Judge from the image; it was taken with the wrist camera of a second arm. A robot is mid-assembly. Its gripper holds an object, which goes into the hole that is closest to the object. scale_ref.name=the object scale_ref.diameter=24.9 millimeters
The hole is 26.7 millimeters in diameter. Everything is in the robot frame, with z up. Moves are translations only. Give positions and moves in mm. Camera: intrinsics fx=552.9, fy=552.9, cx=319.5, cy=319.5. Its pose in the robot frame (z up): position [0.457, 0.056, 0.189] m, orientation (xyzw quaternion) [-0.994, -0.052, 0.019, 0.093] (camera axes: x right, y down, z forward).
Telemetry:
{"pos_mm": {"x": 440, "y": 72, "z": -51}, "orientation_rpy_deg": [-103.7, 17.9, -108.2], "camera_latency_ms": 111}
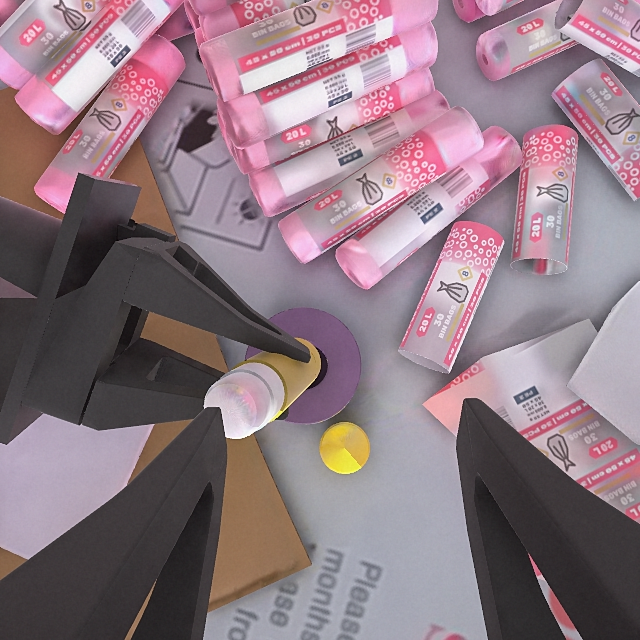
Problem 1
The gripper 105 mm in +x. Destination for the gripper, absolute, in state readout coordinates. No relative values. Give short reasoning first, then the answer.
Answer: Now at {"x": 440, "y": 72, "z": -51}
Move by {"x": 105, "y": 0, "z": 0}
x: 440 + 105 = 545
y: 72 + 0 = 72
z: -51 + 0 = -51
=> {"x": 545, "y": 72, "z": -51}
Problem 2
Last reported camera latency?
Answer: 111 ms
